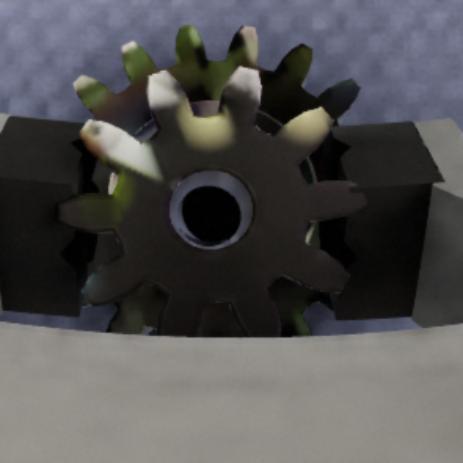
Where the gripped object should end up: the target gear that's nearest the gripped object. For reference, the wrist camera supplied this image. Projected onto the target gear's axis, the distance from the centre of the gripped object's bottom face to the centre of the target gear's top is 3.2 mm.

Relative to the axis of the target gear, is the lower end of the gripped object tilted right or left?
Left

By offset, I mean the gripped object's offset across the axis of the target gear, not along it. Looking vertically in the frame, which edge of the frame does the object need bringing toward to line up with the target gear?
The top edge

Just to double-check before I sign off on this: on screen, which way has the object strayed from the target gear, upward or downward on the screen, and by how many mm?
Downward, 3 mm

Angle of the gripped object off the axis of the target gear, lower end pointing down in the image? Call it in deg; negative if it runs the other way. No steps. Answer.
-1.6

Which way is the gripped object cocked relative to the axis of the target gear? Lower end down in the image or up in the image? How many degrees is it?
Up, 1.6°

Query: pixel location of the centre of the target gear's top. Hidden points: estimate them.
x=212, y=197

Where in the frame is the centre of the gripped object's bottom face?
x=208, y=216

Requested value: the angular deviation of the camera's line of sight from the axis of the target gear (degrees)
5.1°

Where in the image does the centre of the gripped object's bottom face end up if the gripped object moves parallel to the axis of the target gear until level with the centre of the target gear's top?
x=209, y=217

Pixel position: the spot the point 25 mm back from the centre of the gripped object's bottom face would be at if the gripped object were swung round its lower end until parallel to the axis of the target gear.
x=196, y=202
